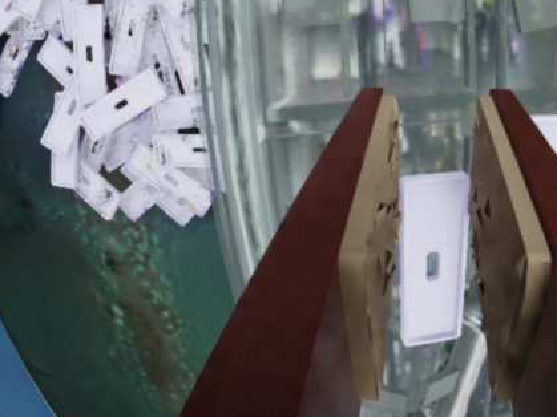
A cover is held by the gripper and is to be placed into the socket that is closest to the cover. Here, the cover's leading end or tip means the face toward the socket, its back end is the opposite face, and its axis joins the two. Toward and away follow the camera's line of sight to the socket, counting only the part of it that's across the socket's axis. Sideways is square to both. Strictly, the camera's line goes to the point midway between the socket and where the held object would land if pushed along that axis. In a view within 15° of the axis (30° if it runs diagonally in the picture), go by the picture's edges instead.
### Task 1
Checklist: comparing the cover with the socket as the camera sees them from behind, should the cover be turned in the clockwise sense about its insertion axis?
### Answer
No
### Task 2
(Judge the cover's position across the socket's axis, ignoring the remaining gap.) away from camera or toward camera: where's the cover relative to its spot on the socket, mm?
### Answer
away from camera, 1.7 mm
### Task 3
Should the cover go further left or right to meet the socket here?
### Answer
right
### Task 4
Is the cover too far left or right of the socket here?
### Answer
left
